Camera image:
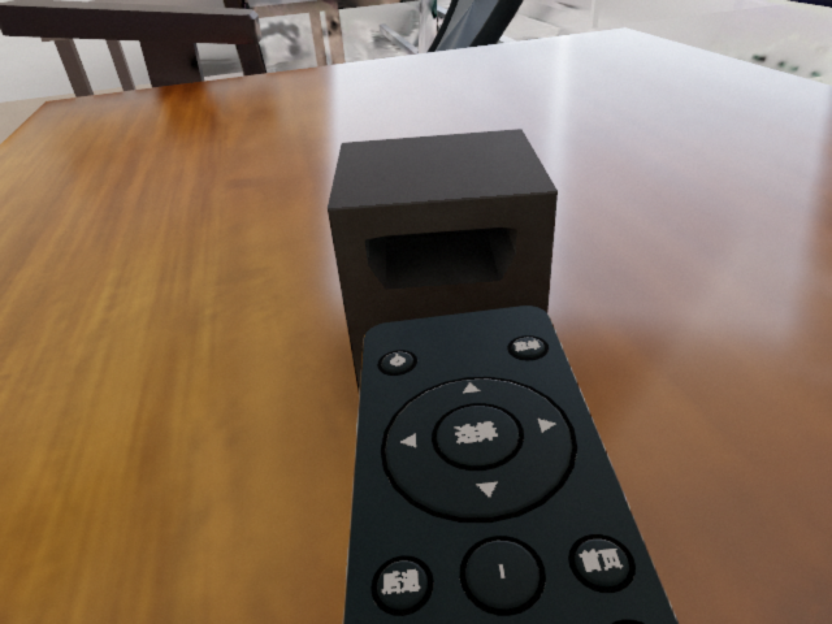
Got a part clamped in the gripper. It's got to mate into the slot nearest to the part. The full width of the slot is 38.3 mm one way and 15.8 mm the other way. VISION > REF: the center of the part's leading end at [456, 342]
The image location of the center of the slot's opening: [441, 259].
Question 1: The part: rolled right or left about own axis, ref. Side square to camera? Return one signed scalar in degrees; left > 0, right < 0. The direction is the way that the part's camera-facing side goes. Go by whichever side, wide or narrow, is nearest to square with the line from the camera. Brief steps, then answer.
Across its leading end, its midline runs from [374, 351] to [539, 332]
Square to the camera, that would run from [375, 354] to [539, 329]
So it's rolled about 2° right
Answer: -2

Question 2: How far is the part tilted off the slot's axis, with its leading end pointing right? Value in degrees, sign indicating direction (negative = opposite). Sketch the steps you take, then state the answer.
Leading end at [456, 342]
50 mm back along its center line: [491, 558]
If it were straight, that would be at [489, 567]
The difference has a component of 2.8 px right
At about 7.33 px/mm, that's 2.8 / 7.33 = 0.4 mm
Its rear end leans asin(0.4 / 50) = 0° that way
Answer: 0

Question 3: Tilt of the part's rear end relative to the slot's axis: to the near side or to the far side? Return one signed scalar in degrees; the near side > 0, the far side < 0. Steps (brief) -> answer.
Leading end at [456, 342]
50 mm back along its center line: [491, 558]
If it were straight, that would be at [489, 567]
The difference has a component of 8.2 px to the near side
At about 4.07 px/mm, that's 8.2 / 4.07 = 2.0 mm
Its rear end leans asin(2.0 / 50) = 2° that way, so its leading end points to the far side
Answer: 2

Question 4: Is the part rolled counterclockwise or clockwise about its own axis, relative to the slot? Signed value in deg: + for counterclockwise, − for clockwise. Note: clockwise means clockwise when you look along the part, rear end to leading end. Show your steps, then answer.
Across its leading end, its midline runs from [374, 351] to [539, 332]
Matched to the slot, that would run from [373, 348] to [539, 335]
So it's rolled about 3° counterclockwise
Answer: 3
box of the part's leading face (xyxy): [369, 304, 539, 375]
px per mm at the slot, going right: 3.9
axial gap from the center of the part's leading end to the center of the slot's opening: 34.2 mm
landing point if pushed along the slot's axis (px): [444, 259]
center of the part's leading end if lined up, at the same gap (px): [453, 341]
